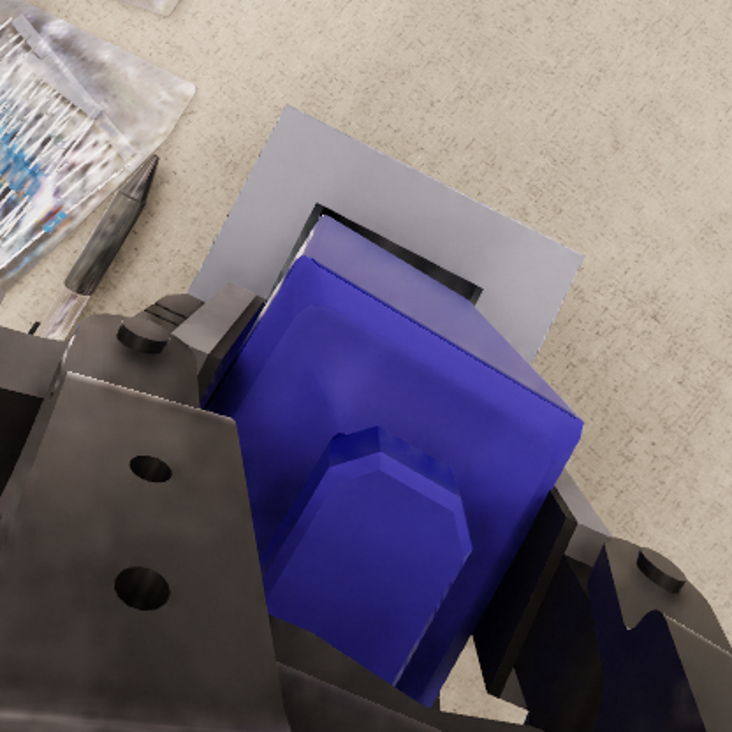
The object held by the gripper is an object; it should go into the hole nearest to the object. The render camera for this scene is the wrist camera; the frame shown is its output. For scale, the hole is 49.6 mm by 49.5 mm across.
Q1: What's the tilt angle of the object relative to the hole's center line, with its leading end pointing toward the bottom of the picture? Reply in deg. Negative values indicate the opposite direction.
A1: -2
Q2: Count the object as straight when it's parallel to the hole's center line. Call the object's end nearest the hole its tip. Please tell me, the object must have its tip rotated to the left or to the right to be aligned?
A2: To the right.
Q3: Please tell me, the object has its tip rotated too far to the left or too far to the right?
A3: Too far to the left.
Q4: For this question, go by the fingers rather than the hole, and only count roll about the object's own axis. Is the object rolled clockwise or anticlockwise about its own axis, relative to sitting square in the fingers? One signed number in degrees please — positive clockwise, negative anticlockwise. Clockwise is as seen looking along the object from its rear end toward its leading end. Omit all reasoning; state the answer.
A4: 5
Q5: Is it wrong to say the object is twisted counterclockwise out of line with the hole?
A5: Yes
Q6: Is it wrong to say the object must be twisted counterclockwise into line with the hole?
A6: No
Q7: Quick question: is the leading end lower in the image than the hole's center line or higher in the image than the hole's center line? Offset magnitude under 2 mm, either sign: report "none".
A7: none
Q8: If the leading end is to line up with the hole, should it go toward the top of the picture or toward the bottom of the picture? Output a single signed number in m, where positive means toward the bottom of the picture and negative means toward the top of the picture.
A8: 0.0002
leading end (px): (352, 334)
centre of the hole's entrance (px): (356, 330)
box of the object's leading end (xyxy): [226, 212, 472, 458]
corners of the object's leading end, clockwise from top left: (323, 212), (472, 302), (381, 458), (226, 369)
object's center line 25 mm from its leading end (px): (353, 365)
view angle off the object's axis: 14°
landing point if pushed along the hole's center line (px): (355, 329)
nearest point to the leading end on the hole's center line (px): (352, 335)
